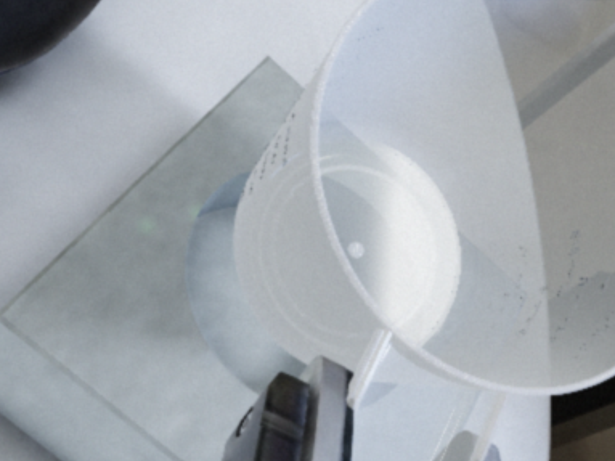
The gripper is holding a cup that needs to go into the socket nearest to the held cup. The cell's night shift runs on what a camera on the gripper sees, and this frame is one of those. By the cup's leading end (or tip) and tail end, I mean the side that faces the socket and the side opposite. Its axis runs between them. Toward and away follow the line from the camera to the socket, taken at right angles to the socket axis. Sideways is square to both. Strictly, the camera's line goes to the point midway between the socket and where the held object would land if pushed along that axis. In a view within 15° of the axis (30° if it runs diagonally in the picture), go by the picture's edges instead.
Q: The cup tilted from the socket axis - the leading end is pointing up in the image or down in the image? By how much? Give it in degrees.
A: Up, 5°

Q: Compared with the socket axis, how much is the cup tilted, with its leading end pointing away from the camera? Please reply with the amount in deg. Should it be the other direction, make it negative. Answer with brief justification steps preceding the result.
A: If it were straight, the cup would be seen about 40° from end-on
It's seen about 24° from end-on
Its tail end leans 40 - 24 = 16° towards the camera, so its leading end points away from the camera
Final answer: 16
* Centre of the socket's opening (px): (312, 284)
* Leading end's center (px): (354, 250)
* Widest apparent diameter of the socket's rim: 266 px
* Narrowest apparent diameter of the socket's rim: 216 px
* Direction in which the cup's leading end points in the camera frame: [-0.43, 0.21, 0.88]
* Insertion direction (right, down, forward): [-0.56, 0.42, 0.72]
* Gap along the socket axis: 22.8 mm
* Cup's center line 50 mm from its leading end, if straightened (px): (466, 161)
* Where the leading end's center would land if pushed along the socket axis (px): (313, 282)
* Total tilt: 17°
